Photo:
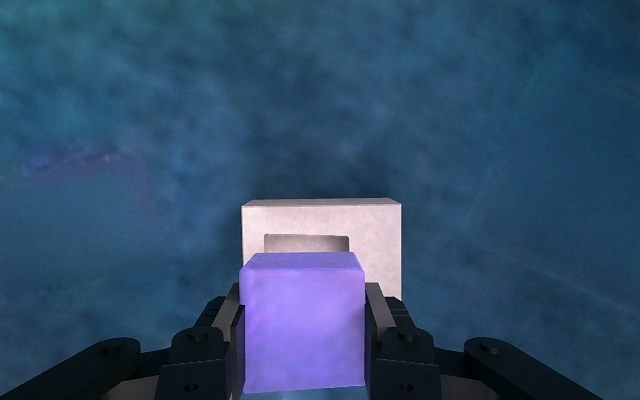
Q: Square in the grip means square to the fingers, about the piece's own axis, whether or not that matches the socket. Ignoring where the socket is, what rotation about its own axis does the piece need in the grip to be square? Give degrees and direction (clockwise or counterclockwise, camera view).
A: 3° clockwise

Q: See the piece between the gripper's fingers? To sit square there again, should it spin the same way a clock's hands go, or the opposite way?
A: It should spin the same way as a clock's hands, by 3°.

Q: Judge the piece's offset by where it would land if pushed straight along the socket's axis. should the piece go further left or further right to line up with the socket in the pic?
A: further left

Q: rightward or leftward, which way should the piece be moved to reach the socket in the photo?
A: leftward

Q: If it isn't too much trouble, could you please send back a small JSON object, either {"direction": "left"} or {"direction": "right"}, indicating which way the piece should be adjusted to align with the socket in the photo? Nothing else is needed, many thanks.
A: {"direction": "left"}

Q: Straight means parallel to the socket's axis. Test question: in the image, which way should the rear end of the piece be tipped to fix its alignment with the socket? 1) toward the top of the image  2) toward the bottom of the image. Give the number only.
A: 2

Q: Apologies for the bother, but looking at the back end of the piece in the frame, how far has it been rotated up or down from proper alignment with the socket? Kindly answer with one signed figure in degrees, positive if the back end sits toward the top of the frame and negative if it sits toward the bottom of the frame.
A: +2°

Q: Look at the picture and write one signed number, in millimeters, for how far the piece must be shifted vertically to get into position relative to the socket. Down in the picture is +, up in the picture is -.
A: +5.6 mm

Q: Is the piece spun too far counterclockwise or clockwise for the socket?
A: Counterclockwise

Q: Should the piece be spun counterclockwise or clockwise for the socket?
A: Clockwise

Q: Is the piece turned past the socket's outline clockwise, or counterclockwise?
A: counterclockwise
